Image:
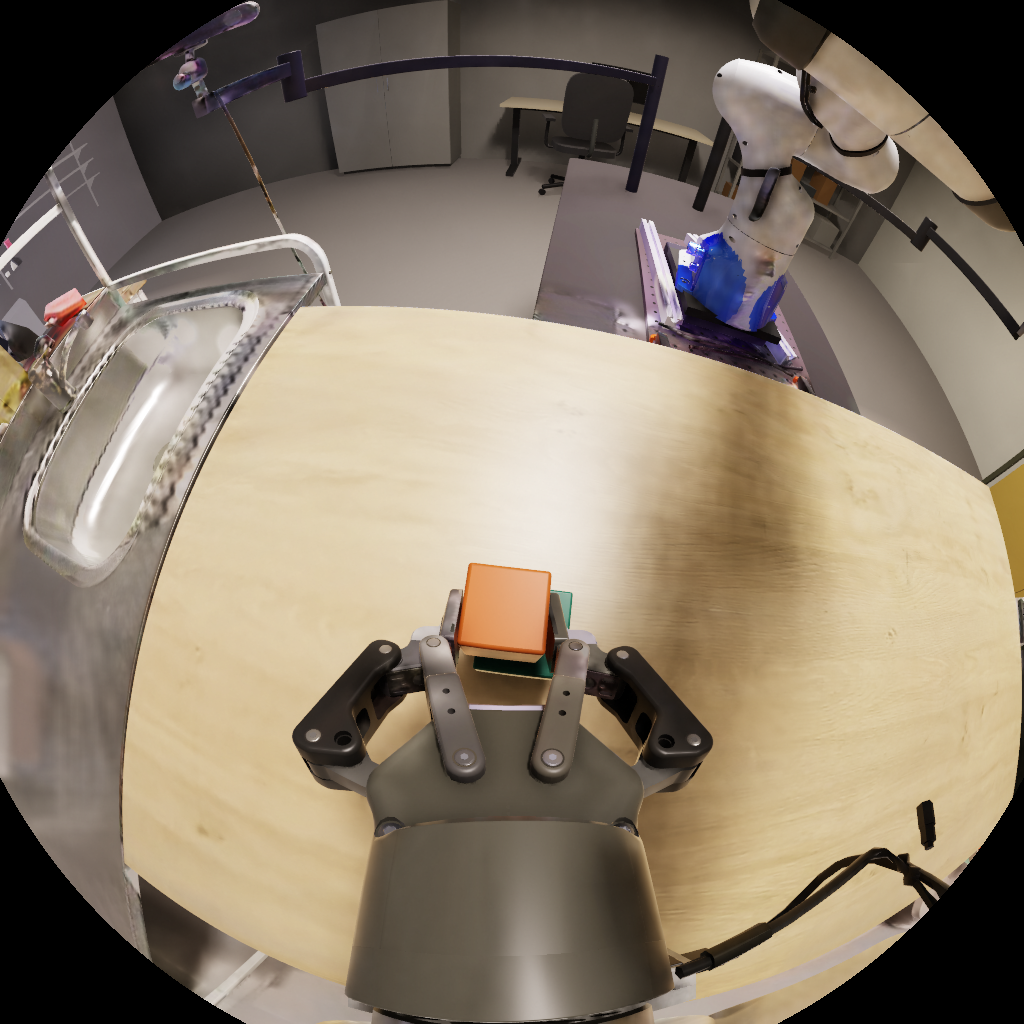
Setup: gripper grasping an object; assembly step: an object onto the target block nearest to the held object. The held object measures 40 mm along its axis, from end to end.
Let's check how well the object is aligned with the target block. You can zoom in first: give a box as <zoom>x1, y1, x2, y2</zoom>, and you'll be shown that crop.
<zoom>370, 490, 640, 760</zoom>
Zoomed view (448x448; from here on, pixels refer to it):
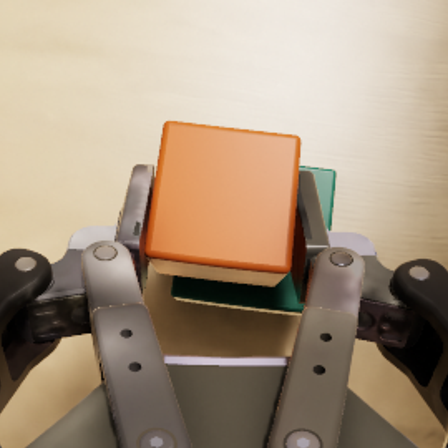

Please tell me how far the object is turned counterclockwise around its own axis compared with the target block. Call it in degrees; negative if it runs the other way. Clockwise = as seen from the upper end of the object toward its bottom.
1

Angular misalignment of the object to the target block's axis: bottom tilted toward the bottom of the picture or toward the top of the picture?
Down

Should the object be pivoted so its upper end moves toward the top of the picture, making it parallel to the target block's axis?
No

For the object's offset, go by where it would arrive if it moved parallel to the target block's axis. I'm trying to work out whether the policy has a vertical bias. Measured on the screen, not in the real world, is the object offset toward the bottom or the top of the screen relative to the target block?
Top

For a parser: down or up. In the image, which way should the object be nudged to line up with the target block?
down

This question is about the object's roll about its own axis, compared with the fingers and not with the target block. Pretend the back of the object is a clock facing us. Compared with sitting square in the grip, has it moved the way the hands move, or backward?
It has moved the way the hands move, 5°.

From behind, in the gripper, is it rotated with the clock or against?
with
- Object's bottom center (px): x=222, y=222
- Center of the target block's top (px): x=256, y=232
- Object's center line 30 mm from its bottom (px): x=224, y=202
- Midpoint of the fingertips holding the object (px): x=220, y=191
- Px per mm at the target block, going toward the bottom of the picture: 3.0
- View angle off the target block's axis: 9 deg
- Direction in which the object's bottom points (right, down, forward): [-0.04, 0.46, 0.89]
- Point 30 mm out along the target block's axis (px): x=264, y=219

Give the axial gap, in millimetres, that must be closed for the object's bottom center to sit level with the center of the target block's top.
Unclear when looking along the axis: roughly 0 to 18 mm. A look from the side would help.
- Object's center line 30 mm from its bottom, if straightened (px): x=225, y=207
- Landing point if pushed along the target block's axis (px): x=221, y=224
